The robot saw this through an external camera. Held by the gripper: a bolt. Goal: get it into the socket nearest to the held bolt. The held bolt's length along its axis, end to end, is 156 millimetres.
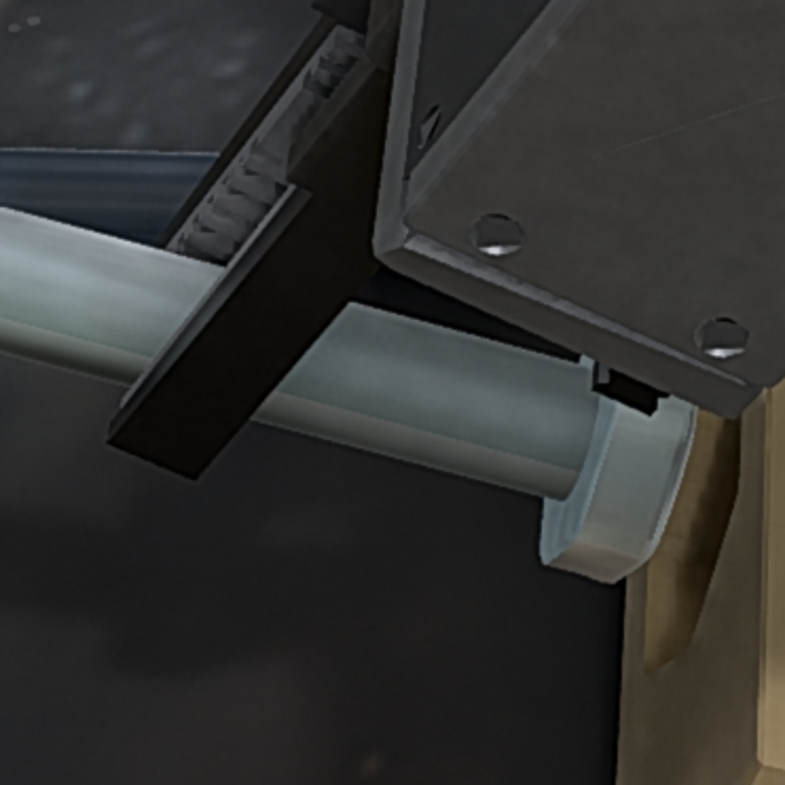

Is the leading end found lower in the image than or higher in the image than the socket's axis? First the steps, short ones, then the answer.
Leading end at (668, 459), socket at (692, 523)
Gap along the axis ≈ 3.7 mm
Pushed straight in, it lands at (696, 466)
Its miss has a component of 56.1 px up in the image
Scale that way ≈ 7.82 px/mm
Offset = 56.1 / 7.82 = 7.2 mm
So: higher
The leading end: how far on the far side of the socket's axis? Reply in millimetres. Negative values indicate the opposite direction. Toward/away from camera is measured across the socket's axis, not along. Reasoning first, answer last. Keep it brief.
Leading end at (668, 459), socket at (692, 523)
Gap along the axis ≈ 3.7 mm
Pushed straight in, it lands at (696, 466)
Its miss has a component of 10.2 px farther from the camera
Scale that way ≈ 1.76 px/mm
Offset = 10.2 / 1.76 = 5.8 mm
So: +5.8
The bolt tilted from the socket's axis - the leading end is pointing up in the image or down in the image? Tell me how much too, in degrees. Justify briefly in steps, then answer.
Leading end at (668, 459)
50 mm back along its center line: (294, 358)
If it were straight, that would be at (292, 364)
The difference has a component of 6.1 px up in the image
At about 7.94 px/mm, that's 6.1 / 7.94 = 0.8 mm
Its tail end leans asin(0.8 / 50) = 1° that way, so its leading end points down in the image
So: down, 1 deg
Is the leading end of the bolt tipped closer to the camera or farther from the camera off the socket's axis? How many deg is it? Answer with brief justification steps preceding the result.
Leading end at (668, 459)
50 mm back along its center line: (294, 358)
If it were straight, that would be at (292, 364)
The difference has a component of 0.2 px farther from the camera
At about 1.07 px/mm, that's 0.2 / 1.07 = 0.2 mm
Its tail end leans asin(0.2 / 50) = 0° that way
So: 0 deg
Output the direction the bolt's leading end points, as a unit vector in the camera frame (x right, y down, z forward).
[0.94, 0.25, 0.22]
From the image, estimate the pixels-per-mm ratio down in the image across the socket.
7.9
